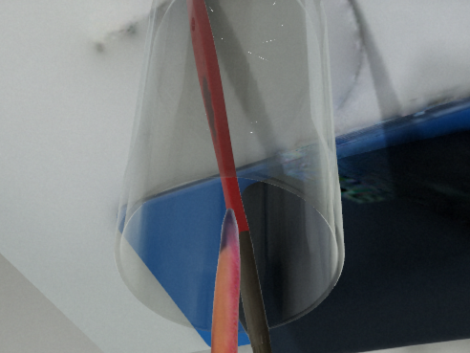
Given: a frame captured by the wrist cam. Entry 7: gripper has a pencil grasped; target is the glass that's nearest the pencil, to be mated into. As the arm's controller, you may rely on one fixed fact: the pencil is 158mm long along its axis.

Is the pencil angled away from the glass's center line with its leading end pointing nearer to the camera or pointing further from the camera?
Further
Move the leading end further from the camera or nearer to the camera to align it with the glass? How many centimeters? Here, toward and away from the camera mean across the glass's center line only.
Further, 2.8 cm
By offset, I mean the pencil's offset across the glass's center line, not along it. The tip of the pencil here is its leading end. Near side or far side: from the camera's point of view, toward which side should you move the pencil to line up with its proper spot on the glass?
Far side
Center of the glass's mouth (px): (228, 269)
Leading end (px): (230, 210)
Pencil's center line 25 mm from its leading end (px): (227, 269)
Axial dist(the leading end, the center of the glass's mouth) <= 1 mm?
Yes
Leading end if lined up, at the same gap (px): (228, 270)
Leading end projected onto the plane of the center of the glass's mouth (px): (230, 209)
